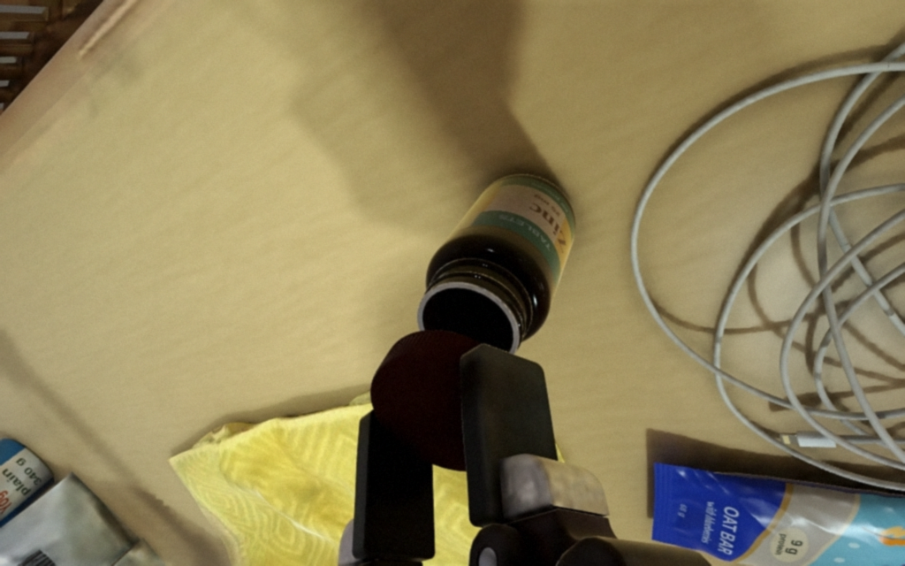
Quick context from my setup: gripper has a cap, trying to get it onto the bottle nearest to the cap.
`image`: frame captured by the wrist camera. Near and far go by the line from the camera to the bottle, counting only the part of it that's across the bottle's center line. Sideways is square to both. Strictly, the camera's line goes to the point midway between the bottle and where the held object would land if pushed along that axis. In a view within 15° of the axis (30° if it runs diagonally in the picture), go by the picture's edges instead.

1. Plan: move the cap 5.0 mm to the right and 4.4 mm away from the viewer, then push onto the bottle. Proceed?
No. That move goes the wrong way. Shift the cap 5.0 mm to the left and 4.4 mm away from the viewer. Then guide it straight on.

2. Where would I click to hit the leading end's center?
(453, 390)

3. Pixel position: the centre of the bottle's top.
(466, 329)

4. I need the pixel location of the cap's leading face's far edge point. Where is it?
(431, 430)

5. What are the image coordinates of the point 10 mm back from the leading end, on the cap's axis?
(439, 416)

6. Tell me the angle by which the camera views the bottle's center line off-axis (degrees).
41.3°

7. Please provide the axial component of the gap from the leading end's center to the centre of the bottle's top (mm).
29.8 mm

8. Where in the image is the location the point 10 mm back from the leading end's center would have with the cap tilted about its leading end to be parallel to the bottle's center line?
(440, 416)

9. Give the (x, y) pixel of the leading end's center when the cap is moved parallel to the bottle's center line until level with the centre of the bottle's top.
(484, 327)
